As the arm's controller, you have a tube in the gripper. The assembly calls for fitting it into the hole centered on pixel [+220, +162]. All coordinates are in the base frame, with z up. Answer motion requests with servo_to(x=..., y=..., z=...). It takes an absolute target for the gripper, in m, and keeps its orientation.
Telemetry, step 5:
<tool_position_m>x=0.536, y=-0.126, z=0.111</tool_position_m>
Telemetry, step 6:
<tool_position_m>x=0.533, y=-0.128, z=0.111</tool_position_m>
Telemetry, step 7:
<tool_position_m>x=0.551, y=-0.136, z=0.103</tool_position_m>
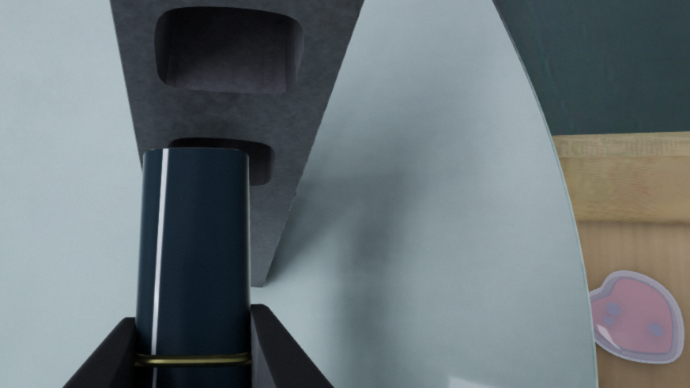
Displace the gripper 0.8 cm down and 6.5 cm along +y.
servo_to(x=0.551, y=-0.071, z=0.095)

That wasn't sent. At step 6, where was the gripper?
x=0.533, y=-0.128, z=0.111
